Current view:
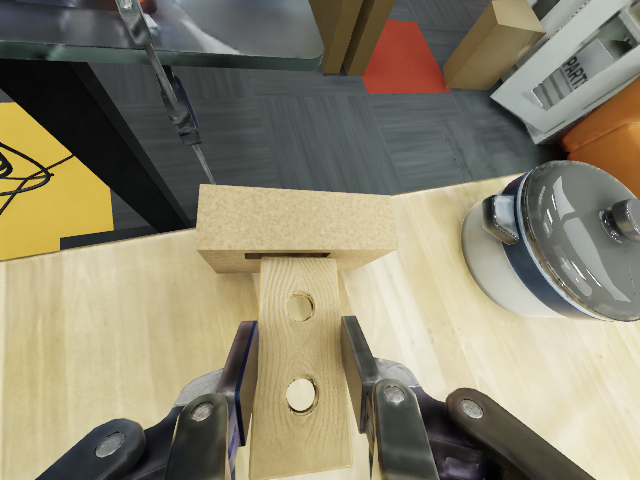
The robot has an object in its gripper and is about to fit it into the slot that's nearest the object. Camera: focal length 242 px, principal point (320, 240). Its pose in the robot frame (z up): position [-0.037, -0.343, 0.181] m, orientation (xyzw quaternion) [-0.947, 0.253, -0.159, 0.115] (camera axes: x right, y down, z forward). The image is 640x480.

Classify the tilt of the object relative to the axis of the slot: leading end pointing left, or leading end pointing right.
right

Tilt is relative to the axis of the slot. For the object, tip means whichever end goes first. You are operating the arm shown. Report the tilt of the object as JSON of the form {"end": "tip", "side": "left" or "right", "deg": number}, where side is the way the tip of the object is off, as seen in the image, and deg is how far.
{"end": "tip", "side": "right", "deg": 2}

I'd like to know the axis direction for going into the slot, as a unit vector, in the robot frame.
[0.47, 0.88, 0.00]

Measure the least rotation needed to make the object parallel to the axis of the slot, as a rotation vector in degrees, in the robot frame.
[7, -4, 3]

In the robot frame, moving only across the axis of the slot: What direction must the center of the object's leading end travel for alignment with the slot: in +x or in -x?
-x

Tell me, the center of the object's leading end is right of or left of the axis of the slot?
right

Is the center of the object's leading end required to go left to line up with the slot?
yes

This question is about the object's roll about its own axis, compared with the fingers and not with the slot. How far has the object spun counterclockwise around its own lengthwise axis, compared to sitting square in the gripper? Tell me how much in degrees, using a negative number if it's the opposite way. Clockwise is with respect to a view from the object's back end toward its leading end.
-7

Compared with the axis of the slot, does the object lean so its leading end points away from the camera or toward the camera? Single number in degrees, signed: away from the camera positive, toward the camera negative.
9

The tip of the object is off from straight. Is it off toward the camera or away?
away

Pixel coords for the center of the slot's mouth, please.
(288, 256)

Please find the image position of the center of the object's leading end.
(298, 259)

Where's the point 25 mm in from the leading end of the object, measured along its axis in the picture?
(299, 305)

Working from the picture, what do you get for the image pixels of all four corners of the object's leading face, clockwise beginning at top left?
(260, 255), (336, 256), (332, 262), (261, 261)

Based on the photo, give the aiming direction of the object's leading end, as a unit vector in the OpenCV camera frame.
[-0.05, -0.90, 0.43]

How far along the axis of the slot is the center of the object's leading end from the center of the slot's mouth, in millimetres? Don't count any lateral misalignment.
2 mm

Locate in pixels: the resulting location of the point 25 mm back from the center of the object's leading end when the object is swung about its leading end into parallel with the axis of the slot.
(300, 306)

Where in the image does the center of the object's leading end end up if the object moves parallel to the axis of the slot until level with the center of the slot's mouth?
(298, 255)
